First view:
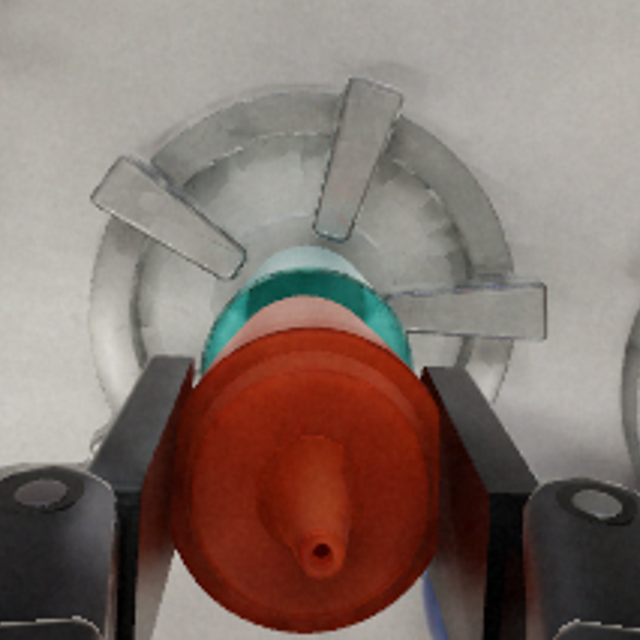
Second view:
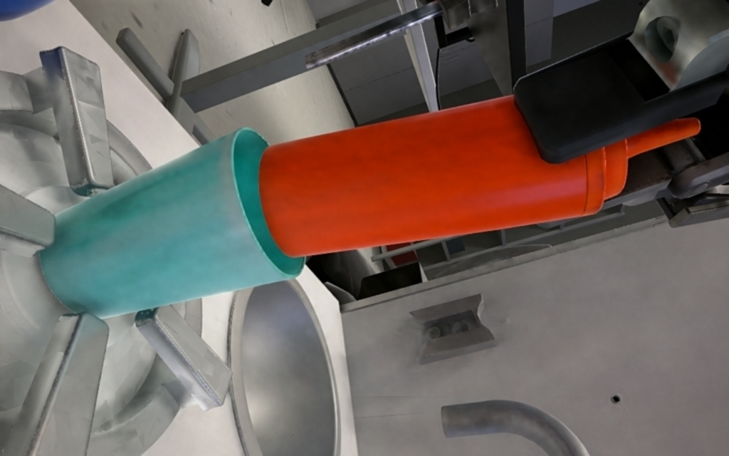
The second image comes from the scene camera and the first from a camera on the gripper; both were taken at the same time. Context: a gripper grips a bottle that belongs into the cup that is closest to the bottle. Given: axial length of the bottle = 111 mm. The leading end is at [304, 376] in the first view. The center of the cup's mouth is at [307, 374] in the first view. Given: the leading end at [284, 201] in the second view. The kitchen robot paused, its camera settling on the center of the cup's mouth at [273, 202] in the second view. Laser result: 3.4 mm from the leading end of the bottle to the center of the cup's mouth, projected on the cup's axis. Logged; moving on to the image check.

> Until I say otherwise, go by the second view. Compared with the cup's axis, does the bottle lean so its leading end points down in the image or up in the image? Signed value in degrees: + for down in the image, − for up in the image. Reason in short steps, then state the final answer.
Leading end at [284, 201]
50 mm back along its center line: [449, 172]
If it were straight, that would be at [444, 149]
The difference has a component of 23.0 px down in the image
At about 3.55 px/mm, that's 23.0 / 3.55 = 6.5 mm
Its tail end leans asin(6.5 / 50) = 7° that way, so its leading end points up in the image
So: -7
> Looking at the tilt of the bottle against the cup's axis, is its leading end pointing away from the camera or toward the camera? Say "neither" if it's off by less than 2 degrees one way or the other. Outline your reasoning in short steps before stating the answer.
If it were straight, the bottle would be seen about 72° from end-on
It's seen about 67° from end-on
Its tail end leans 72 - 67 = 5° toward the camera, so its leading end points away from the camera
So: away
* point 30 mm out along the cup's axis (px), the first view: [308, 422]
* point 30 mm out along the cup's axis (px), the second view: [366, 172]
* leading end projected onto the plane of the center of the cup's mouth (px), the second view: [274, 204]
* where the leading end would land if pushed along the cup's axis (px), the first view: [304, 372]
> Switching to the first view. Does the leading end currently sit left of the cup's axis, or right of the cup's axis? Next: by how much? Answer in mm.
left, 0.7 mm
